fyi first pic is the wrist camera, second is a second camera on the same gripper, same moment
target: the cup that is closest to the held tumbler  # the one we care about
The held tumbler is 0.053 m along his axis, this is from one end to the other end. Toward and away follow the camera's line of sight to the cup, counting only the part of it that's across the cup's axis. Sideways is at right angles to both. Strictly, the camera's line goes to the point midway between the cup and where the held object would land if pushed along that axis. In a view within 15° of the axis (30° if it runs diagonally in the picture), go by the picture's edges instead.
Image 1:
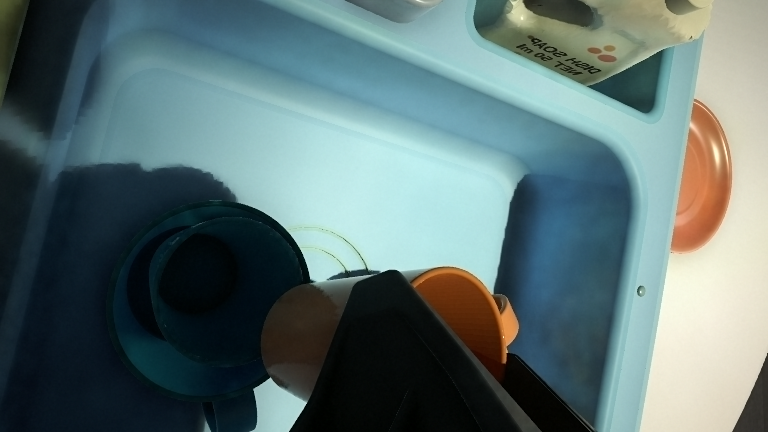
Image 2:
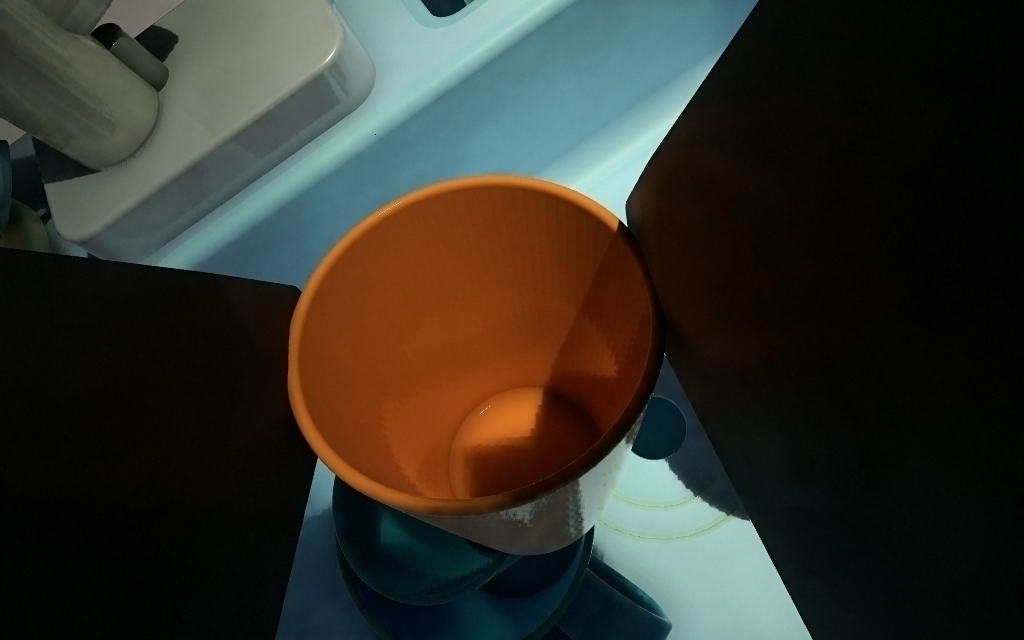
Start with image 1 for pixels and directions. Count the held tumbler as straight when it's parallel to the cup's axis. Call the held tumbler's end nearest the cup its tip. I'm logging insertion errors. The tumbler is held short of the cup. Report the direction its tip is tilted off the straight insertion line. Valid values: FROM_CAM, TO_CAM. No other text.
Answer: TO_CAM
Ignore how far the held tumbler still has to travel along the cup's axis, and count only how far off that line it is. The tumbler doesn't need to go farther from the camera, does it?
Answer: No, it doesn't.
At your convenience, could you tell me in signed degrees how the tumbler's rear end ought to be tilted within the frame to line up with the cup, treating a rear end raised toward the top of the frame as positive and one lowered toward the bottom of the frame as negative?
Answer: -11°
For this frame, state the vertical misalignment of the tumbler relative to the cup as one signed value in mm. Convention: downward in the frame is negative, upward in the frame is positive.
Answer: -1 mm
